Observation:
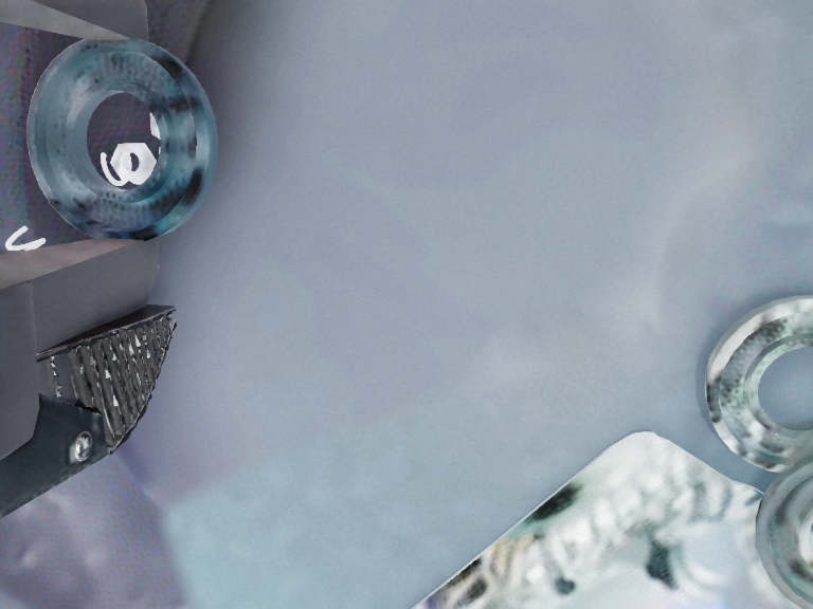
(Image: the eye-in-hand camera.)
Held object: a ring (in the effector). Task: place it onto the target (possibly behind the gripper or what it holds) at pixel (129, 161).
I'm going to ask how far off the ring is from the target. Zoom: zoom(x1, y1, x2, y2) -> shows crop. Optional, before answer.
zoom(0, 0, 340, 340)
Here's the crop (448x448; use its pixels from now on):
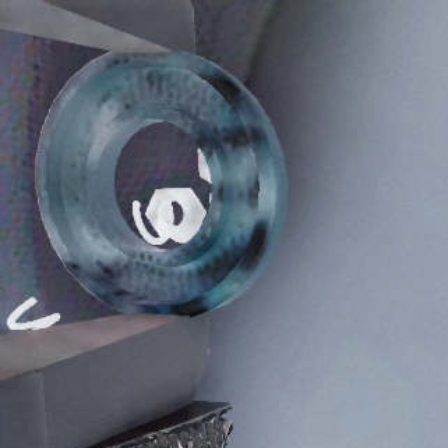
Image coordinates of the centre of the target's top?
(170, 212)
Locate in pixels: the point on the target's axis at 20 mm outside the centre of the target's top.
(118, 212)
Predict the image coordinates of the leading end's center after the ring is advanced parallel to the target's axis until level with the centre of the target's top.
(180, 187)
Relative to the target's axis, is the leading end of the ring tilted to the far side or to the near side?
Near side
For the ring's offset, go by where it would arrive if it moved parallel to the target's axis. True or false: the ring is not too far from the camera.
True
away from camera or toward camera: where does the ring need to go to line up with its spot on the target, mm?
away from camera, 2.2 mm
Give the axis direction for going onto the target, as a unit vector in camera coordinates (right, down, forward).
[0.08, -0.19, 0.98]
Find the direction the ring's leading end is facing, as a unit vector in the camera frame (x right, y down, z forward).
[0.24, -0.17, 0.96]
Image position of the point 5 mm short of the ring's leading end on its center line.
(153, 185)
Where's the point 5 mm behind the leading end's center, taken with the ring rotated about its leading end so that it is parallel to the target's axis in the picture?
(157, 186)
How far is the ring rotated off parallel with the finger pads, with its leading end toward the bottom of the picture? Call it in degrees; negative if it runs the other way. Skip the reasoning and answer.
1.2
